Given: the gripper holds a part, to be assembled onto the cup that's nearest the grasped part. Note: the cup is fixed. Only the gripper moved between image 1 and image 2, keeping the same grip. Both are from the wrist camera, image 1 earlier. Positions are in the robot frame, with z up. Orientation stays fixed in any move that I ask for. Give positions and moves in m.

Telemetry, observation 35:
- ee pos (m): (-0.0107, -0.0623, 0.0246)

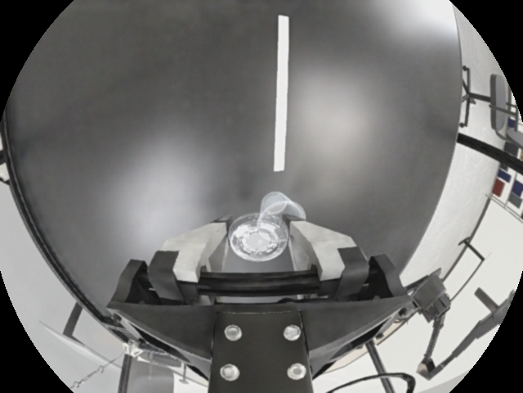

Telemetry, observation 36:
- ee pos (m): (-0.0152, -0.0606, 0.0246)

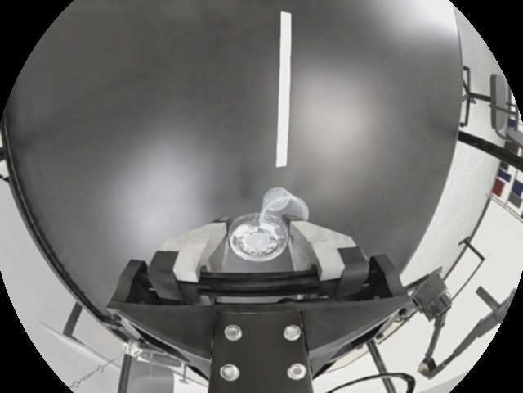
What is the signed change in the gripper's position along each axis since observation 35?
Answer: (-0.0045, 0.0017, 0.0000)
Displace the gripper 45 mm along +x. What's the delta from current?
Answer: (0.0450, 0.0000, 0.0000)
